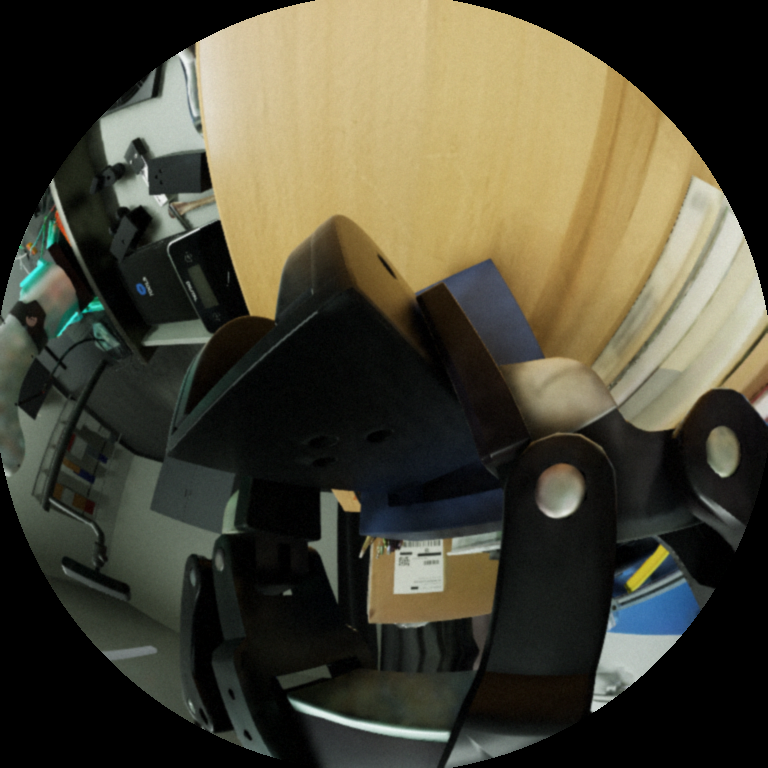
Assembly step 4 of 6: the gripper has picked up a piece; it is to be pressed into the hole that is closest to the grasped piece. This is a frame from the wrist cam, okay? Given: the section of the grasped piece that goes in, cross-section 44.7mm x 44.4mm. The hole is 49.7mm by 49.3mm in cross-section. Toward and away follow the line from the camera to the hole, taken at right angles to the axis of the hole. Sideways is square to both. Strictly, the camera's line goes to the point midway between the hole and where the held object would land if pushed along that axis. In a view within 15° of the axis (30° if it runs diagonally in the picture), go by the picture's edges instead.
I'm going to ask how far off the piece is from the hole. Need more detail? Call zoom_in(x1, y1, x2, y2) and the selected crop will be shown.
zoom_in(200, 180, 620, 600)
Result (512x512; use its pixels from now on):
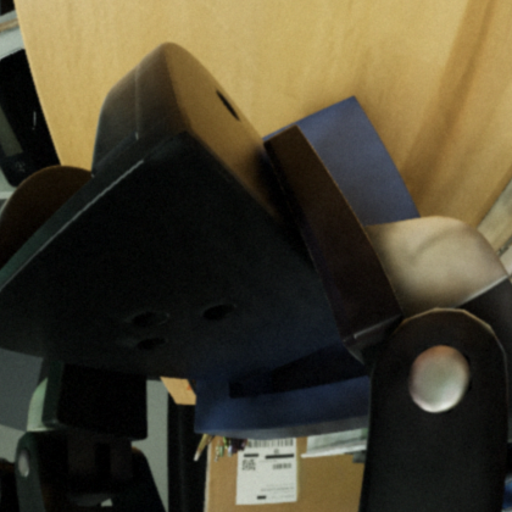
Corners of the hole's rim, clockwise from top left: (230, 272), (353, 228), (386, 370), (229, 399)
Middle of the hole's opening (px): (295, 313)
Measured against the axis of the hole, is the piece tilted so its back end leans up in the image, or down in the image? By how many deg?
Down, 4°
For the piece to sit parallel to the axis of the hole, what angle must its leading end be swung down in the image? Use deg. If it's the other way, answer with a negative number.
4
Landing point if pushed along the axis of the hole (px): (284, 301)
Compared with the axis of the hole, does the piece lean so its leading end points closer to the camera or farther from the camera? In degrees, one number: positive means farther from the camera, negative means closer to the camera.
9
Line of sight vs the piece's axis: 28°
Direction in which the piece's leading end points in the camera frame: [0.53, 0.38, 0.76]
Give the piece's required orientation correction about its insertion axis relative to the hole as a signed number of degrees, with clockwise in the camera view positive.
11°
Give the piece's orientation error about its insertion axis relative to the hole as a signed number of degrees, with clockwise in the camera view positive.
-11°
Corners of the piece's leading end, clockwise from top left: (207, 269), (312, 209), (369, 326), (237, 383)
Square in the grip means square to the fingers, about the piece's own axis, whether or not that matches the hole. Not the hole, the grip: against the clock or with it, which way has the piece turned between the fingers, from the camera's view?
against
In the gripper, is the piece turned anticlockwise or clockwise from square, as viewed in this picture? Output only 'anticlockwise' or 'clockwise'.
anticlockwise
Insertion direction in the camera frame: [0.56, 0.51, 0.65]
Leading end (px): (277, 294)
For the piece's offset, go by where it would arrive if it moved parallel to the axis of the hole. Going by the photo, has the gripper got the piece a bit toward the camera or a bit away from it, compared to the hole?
A bit away from the camera, 6.2 mm.
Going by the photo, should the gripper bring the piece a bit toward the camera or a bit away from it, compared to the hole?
A bit toward the camera, 6.2 mm.
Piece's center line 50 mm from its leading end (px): (176, 227)
